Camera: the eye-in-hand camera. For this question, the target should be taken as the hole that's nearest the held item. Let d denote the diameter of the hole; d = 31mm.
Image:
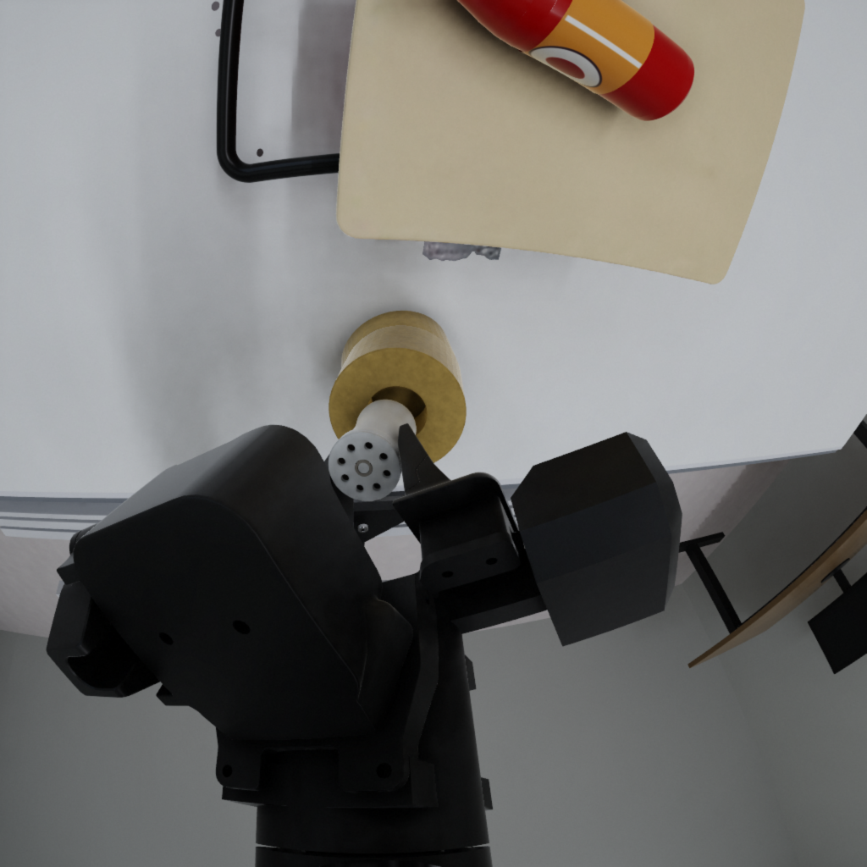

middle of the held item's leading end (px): [386, 427]
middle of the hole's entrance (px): [396, 414]
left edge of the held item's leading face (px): [358, 421]
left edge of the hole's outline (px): [366, 409]
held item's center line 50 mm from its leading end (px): [366, 463]
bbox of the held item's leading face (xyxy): [358, 398, 416, 455]
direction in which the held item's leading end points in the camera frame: [0.07, -0.30, 0.95]
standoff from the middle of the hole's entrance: 3.7 mm
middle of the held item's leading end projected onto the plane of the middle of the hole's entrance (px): [387, 424]
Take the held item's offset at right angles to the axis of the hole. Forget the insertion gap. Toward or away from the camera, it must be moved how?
Toward the camera
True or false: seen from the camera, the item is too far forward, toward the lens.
False
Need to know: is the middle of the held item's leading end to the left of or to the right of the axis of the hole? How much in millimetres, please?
left, 3.7 mm
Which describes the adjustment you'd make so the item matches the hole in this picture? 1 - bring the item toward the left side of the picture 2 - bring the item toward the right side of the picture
2
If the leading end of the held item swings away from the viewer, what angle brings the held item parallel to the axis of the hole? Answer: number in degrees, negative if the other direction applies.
-11
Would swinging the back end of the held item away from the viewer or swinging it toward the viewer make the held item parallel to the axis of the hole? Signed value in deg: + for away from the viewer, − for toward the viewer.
+11
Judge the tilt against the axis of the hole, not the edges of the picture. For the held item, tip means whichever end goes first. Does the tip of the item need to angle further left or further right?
Further left
